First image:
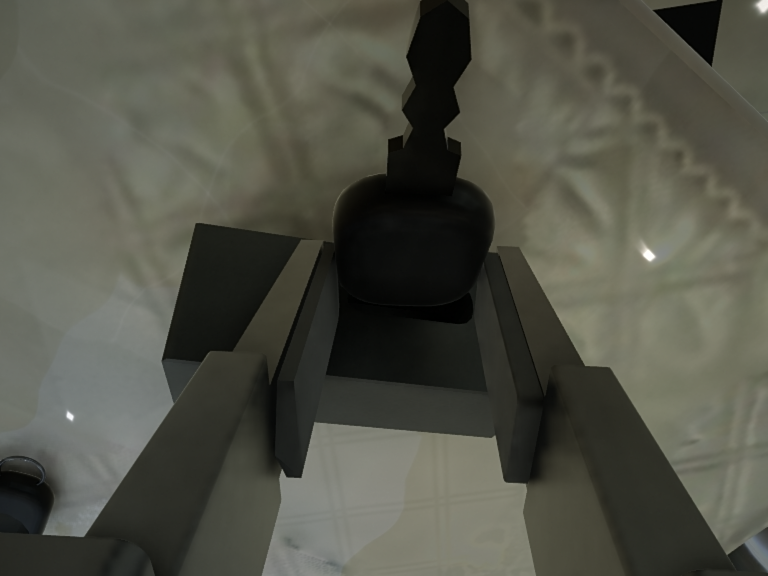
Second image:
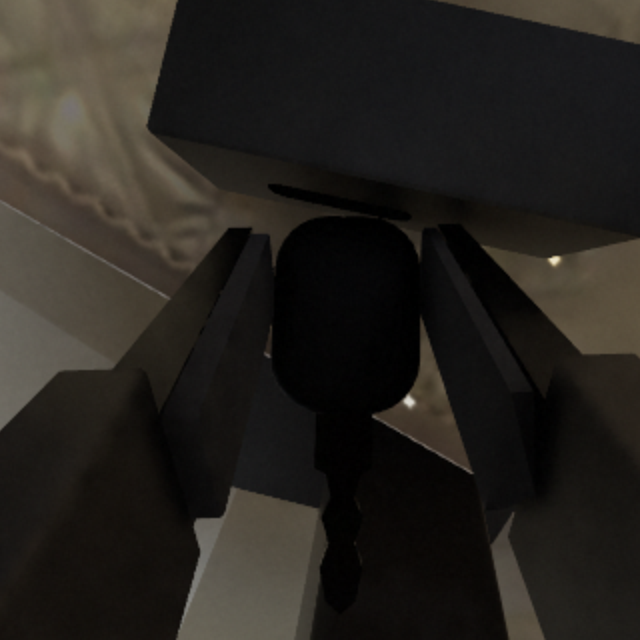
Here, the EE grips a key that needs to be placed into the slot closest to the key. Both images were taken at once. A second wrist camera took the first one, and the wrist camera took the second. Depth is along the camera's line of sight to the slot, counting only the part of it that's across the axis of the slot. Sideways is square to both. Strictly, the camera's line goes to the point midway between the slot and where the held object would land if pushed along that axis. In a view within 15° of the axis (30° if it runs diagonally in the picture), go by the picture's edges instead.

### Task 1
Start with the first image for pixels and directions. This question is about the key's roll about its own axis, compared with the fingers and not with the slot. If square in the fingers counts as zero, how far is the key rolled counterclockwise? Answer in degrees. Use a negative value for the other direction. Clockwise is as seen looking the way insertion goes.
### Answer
1

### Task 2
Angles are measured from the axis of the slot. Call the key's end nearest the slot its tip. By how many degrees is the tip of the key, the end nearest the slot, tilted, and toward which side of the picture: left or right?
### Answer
8° to the right

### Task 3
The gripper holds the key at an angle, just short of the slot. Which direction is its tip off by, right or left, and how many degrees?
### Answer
Right, 8 degrees

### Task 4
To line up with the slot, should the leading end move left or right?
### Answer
right

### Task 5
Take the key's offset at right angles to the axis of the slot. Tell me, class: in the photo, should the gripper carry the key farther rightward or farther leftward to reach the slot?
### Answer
It should carry it farther rightward.

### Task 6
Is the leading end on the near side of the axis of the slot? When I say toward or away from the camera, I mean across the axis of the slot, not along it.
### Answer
yes

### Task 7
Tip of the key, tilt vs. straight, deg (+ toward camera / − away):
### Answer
-9°
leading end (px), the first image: (403, 291)
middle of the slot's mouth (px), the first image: (411, 297)
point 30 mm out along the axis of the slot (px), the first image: (457, 210)
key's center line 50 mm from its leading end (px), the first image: (429, 121)
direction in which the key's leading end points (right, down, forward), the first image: [-0.04, 0.44, 0.90]
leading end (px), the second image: (349, 218)
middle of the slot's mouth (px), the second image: (340, 203)
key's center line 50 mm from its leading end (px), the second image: (341, 496)
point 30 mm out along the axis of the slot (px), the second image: (306, 357)
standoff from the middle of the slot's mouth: 2.5 mm
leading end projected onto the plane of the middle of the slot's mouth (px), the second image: (351, 205)
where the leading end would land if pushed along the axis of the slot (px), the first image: (400, 297)

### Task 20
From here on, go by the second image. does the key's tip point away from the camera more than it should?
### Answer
yes

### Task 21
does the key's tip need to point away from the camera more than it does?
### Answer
no

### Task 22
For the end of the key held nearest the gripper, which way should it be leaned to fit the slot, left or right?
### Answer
left

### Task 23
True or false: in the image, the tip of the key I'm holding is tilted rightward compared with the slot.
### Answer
False
